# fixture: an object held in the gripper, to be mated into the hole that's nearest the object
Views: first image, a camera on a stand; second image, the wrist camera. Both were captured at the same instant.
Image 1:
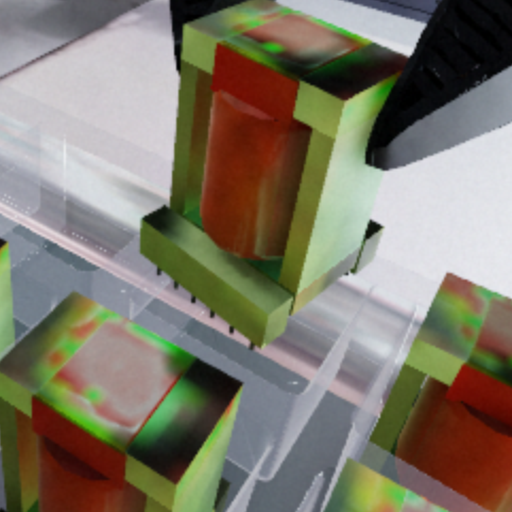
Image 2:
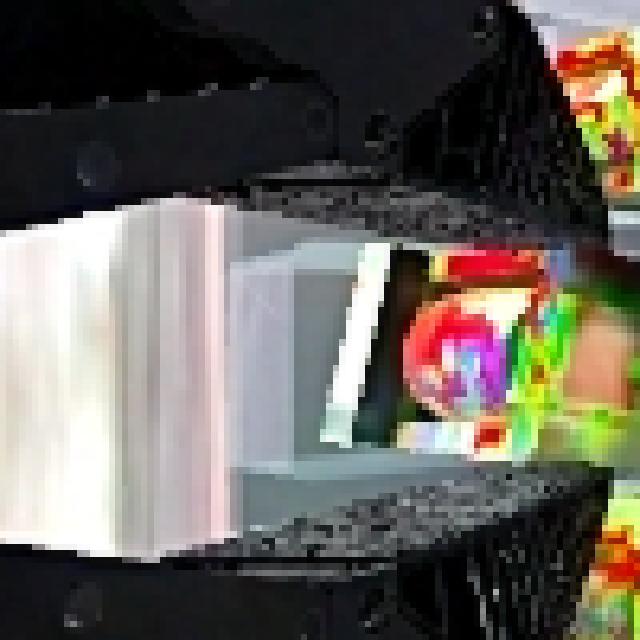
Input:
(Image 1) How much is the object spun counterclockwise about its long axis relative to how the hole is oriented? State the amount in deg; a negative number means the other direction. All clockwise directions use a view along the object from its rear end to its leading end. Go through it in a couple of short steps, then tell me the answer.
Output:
Across its leading end, its midline runs from (207, 241) to (303, 310)
Matched to the hole, that would run from (200, 247) to (311, 303)
So it's rolled about 12° clockwise
=> -12
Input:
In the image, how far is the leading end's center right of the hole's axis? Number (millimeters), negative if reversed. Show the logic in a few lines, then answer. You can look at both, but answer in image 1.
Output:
Leading end at (253, 274), hole at (255, 285)
Gap along the axis ≈ 3.5 mm
Pushed straight in, it lands at (250, 286)
Its miss has a component of 4.5 px left
Scale that way ≈ 4.86 px/mm
Offset = 4.5 / 4.86 = 0.9 mm
=> -0.9
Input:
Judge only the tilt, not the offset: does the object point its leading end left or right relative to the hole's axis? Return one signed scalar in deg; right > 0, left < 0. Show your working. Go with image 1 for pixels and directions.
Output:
Leading end at (253, 274)
50 mm back along its center line: (295, 53)
If it were straight, that would be at (303, 51)
The difference has a component of 7.1 px left
At about 6.26 px/mm, that's 7.1 / 6.26 = 1.1 mm
Its rear end leans asin(1.1 / 50) = 1° that way, so its leading end points right
=> 1
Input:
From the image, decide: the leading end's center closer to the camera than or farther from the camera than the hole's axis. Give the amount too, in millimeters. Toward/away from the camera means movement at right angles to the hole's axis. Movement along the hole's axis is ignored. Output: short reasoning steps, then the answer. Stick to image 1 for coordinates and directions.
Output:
Image 1: leading end at (253, 274), hole at (255, 285)
Image 2: leading end at (430, 360), hole at (415, 357)
Let g be the gap along the axis, d the offset away from image 1's camera, and s the offset to the right in image 1
s ≈ -0.9 mm
In image 1 it looks 2.1 mm out along the axis: 0.73 g + 0.68 d = 2.1
In image 2 it looks 2.4 mm out along the axis: 0.44 g - 0.85 d - 0.29 s = 2.4
Solving: g = 3.5 mm, d = -0.7 mm
=> 0.7 mm closer
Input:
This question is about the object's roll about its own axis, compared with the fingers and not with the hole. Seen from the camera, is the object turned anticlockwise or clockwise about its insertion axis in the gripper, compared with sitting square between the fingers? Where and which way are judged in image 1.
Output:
Clockwise
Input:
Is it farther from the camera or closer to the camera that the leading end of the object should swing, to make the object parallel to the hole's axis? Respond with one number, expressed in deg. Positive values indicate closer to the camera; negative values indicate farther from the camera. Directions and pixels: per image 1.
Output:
1
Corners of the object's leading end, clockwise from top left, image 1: (155, 274), (254, 212), (349, 274), (251, 351)
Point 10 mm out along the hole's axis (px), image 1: (263, 249)
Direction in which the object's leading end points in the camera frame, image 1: [-0.03, 0.79, 0.61]
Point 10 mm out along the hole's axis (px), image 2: (443, 356)
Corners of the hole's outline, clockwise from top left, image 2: (292, 239), (520, 248), (522, 460), (291, 485)
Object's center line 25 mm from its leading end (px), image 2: (510, 359)
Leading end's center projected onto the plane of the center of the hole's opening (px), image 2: (420, 360)
